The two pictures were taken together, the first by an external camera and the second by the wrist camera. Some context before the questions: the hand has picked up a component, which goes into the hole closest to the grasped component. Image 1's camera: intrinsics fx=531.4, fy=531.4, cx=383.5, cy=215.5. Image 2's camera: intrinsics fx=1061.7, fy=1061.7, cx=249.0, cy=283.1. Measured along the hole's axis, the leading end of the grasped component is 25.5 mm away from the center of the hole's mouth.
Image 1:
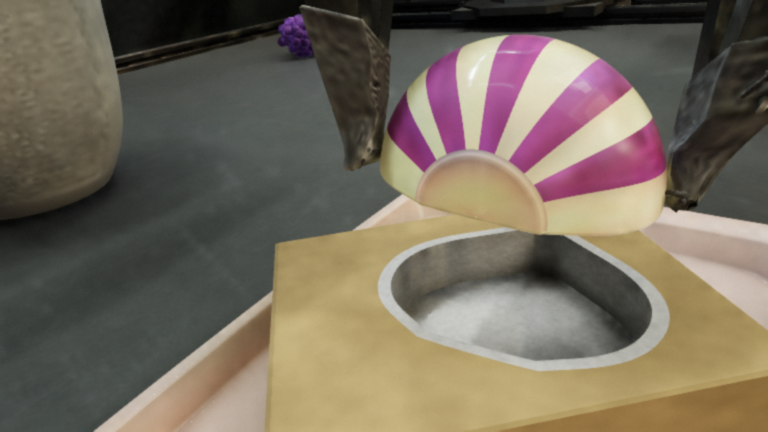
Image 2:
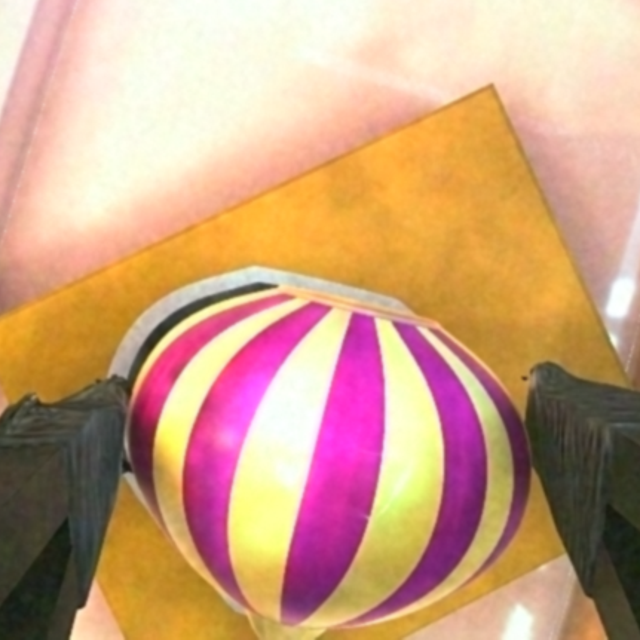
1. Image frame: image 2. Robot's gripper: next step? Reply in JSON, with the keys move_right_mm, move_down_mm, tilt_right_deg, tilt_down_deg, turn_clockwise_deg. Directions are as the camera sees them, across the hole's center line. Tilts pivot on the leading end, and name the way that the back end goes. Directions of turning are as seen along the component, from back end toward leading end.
{"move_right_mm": -0.3, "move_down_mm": 0.3, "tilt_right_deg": 7, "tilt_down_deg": -3, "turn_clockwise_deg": 0}
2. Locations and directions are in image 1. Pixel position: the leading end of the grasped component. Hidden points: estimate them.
(511, 185)
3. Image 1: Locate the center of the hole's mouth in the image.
(512, 285)
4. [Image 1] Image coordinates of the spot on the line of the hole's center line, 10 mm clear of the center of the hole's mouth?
(513, 248)
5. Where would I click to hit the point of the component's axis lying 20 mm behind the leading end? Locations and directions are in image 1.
(524, 89)
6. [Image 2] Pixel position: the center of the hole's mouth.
(295, 426)
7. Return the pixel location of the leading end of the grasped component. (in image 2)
(323, 448)
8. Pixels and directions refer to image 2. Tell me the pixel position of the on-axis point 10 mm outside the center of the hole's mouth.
(304, 435)
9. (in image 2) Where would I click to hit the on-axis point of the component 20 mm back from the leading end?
(333, 481)
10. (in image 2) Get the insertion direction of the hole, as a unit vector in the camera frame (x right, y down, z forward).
[-0.10, -0.01, 0.99]
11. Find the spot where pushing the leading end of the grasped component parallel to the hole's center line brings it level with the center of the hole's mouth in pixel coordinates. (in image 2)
(297, 424)
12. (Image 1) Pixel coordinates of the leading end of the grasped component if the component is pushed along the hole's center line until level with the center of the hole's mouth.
(511, 286)
